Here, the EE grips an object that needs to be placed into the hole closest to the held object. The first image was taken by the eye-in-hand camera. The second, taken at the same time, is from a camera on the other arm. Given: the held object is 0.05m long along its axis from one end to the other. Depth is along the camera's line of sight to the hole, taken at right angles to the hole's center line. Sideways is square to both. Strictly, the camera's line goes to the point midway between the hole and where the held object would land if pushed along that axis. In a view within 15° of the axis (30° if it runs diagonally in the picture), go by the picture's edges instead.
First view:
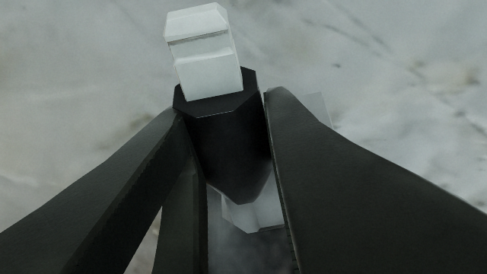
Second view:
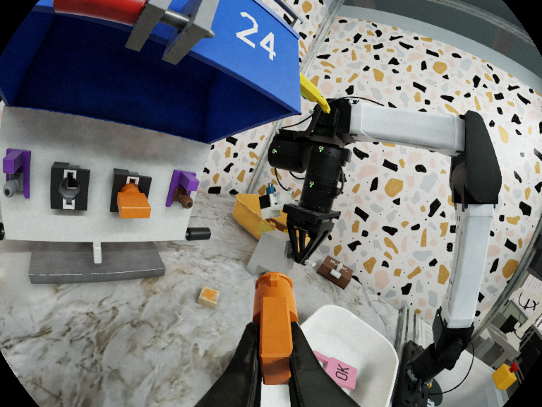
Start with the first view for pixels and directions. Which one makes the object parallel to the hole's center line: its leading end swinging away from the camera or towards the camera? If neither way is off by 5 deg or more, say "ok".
ok
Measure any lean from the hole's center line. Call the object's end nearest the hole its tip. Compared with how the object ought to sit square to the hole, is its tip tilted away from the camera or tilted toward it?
Toward it
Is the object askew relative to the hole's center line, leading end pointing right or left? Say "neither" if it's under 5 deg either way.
neither
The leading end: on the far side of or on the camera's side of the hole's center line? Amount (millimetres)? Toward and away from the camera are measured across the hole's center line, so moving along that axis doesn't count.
2.2 mm to the far side
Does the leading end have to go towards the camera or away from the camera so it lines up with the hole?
Towards
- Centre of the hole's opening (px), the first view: (261, 196)
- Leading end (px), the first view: (244, 190)
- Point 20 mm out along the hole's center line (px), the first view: (245, 141)
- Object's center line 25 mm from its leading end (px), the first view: (222, 115)
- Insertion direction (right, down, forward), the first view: [0.20, 0.71, 0.68]
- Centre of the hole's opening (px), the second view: (290, 254)
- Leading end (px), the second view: (291, 254)
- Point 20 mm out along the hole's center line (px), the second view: (299, 257)
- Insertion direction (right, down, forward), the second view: [-0.78, -0.21, 0.60]
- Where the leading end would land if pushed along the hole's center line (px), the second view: (291, 254)
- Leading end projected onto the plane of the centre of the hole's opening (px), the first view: (245, 193)
